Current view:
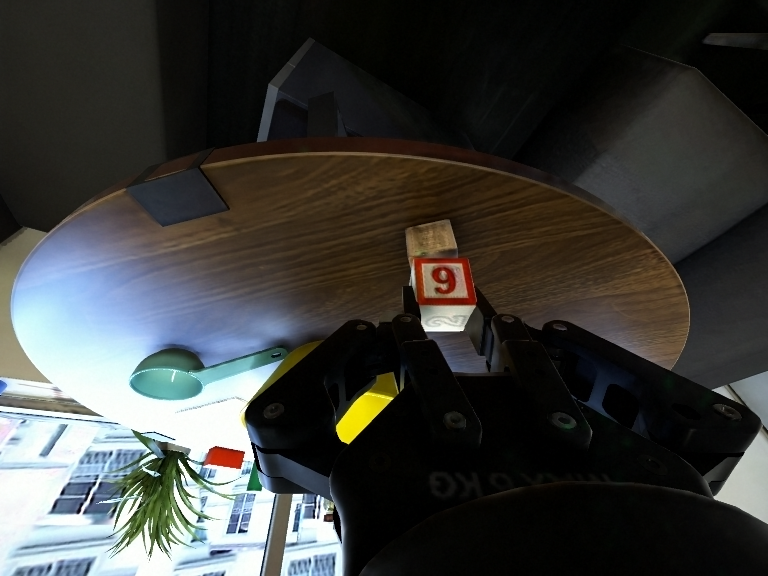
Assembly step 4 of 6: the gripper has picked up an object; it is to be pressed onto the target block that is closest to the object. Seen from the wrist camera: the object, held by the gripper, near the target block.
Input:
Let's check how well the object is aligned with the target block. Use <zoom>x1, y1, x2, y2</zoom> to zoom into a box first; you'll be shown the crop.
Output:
<zoom>380, 190, 510, 320</zoom>
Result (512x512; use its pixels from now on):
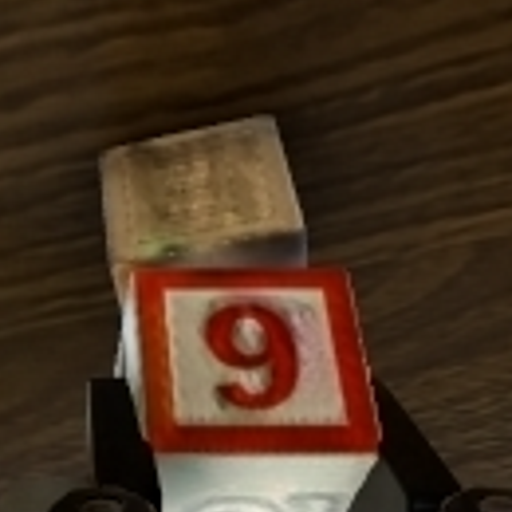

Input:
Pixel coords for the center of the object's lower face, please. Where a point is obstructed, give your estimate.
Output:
(221, 329)

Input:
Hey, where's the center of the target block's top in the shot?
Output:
(218, 315)

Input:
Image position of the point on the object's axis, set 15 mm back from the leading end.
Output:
(231, 417)

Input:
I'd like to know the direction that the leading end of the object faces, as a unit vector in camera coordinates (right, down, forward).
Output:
[0.00, -0.84, 0.54]

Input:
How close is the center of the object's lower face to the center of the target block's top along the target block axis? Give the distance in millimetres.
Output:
7.0 mm

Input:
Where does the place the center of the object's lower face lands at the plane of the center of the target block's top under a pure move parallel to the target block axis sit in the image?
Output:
(215, 296)

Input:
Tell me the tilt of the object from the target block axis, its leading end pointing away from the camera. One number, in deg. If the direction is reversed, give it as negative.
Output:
-9.0

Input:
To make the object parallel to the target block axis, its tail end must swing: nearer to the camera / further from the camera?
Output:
nearer

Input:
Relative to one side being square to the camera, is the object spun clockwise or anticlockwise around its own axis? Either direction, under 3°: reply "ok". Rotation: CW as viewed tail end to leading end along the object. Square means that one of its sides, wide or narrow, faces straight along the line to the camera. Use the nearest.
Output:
clockwise

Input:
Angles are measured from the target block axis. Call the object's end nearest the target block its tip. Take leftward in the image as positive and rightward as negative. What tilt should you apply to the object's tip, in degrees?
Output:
2.9°

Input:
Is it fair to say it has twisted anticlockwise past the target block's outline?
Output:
No

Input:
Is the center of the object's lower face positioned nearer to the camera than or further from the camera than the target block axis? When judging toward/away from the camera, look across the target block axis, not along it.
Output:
nearer
